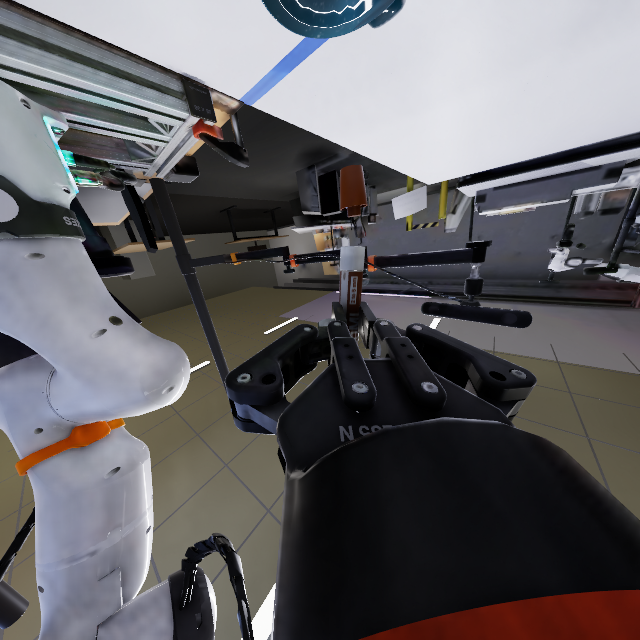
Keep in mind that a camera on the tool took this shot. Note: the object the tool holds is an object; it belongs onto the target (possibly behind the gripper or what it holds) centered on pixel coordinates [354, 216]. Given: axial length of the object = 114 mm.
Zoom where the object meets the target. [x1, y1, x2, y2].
[290, 190, 390, 290]
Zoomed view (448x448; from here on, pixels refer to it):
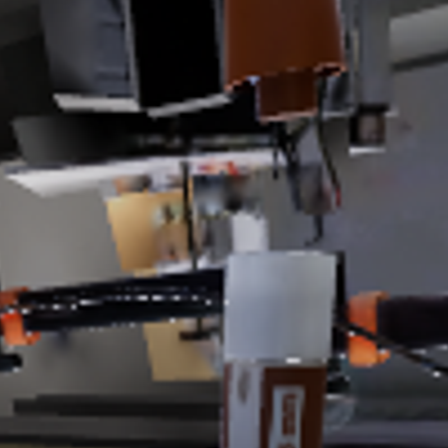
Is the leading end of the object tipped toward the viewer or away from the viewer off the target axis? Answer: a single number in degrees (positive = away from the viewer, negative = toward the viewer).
+4
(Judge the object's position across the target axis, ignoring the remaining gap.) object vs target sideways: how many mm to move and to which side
2.6 mm, right
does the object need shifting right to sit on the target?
yes
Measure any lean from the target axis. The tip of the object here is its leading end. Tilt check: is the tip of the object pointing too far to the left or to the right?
right
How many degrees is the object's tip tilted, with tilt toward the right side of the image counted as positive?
8°
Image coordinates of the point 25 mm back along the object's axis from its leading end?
(273, 408)
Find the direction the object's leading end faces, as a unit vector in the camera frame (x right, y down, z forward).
[0.01, -0.95, -0.30]
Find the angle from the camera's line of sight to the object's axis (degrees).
88°
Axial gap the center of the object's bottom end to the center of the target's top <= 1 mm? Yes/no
No
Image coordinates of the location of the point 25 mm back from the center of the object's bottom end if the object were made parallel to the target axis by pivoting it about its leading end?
(293, 405)
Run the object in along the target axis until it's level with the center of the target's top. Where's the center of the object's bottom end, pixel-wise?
(271, 119)
